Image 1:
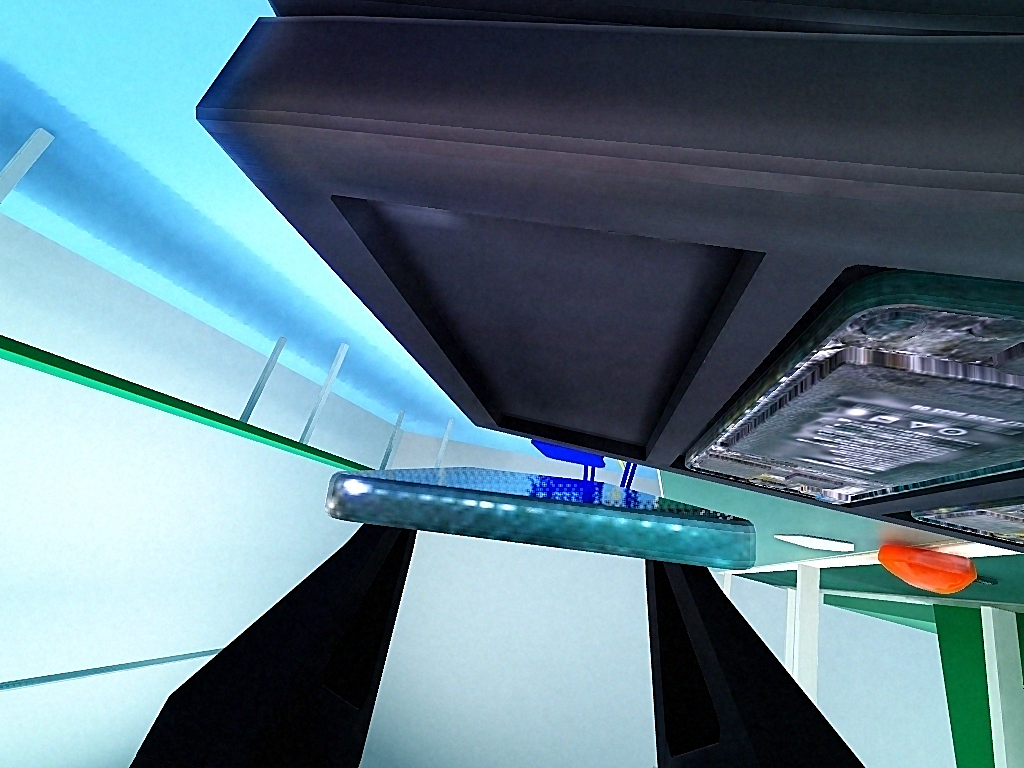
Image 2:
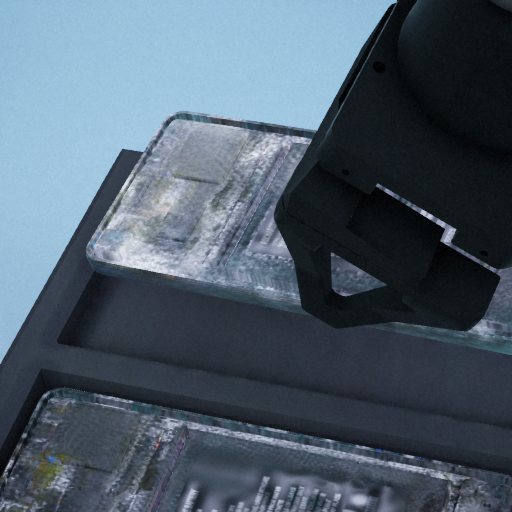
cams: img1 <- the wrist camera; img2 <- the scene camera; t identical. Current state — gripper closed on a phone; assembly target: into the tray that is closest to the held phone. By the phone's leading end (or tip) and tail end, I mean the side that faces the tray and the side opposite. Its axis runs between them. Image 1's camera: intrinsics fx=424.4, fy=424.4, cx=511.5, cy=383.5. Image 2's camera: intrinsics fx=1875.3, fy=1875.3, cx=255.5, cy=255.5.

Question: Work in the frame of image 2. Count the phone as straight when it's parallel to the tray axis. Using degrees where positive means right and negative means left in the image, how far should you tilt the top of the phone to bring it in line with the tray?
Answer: 11°

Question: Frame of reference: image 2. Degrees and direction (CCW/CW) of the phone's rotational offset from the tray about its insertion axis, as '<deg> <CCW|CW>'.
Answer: 9 CW

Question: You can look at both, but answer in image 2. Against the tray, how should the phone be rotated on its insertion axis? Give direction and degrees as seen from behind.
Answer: Anticlockwise 9°

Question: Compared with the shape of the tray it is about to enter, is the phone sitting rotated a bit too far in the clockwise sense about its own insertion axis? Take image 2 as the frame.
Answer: Yes

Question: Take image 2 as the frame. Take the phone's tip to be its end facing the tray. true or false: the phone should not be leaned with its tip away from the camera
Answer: true

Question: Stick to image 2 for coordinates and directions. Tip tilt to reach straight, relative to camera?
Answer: 4° toward the camera.

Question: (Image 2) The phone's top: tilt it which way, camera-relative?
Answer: Away from the camera.
